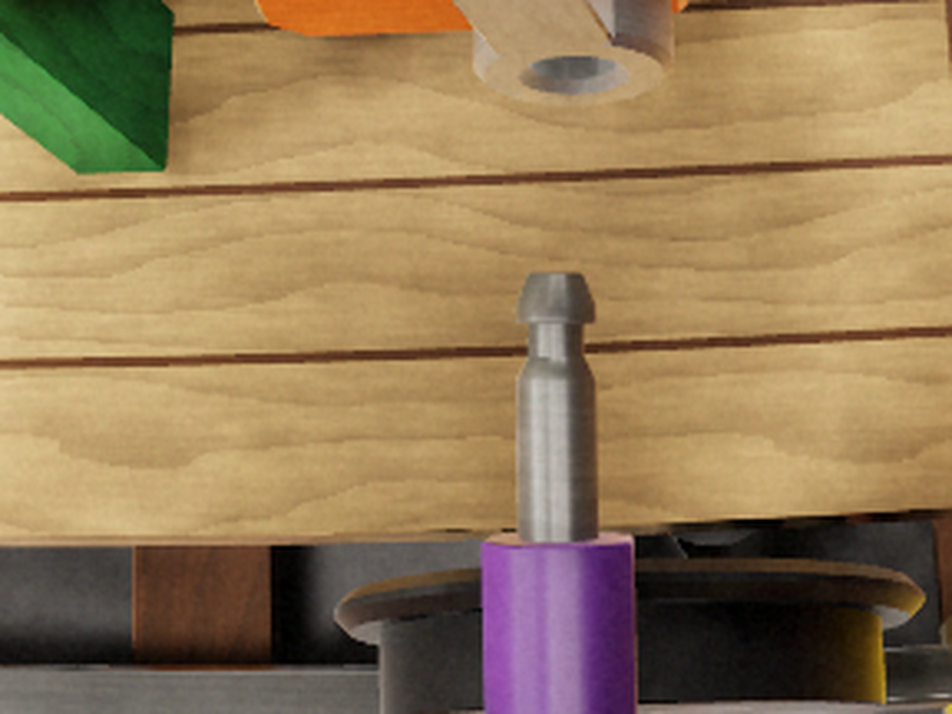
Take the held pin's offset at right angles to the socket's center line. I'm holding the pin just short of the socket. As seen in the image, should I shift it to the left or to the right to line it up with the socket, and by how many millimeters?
To the right, 1.7 mm

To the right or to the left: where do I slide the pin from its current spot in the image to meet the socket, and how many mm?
To the right, 1.7 mm

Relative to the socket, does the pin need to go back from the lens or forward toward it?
Forward toward the lens, 3.5 mm.

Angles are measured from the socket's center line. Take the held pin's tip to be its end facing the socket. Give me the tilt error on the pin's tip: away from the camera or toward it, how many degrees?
Toward the camera, 13.2°
